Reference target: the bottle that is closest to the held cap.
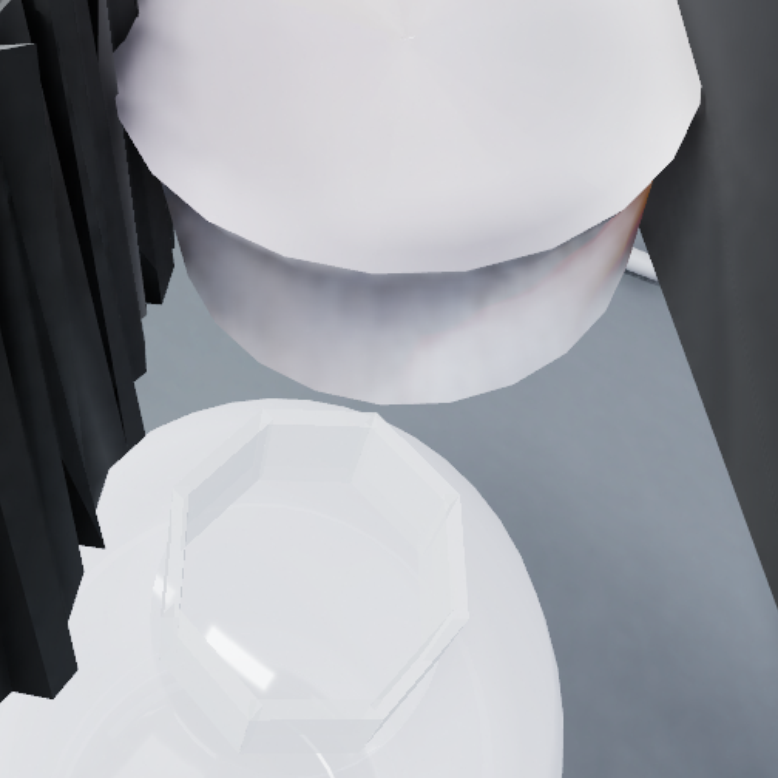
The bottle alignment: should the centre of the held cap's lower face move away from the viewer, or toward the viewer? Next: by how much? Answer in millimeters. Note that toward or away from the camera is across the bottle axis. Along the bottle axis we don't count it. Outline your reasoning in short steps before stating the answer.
Leading end at (405, 197), bottle at (318, 551)
Gap along the axis ≈ 31.0 mm
Pushed straight on, it lands at (347, 390)
Its miss has a component of 161.0 px away from the viewer
Scale that way ≈ 11.26 px/mm
Offset = 161.0 / 11.26 = 14.3 mm
Final answer: 14.3 mm toward
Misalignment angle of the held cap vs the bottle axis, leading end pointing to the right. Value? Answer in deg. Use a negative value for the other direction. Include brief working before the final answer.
Leading end at (405, 197)
10 mm back along its center line: (406, 101)
If it were straight, that would be at (432, 107)
The difference has a component of 27.1 px to the left
At about 15.83 px/mm, that's 27.1 / 15.83 = 1.7 mm
Its top leans asin(1.7 / 10) = 10° that way, so its leading end points to the right
Final answer: 10
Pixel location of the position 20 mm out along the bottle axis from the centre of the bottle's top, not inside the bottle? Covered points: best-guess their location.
(351, 455)
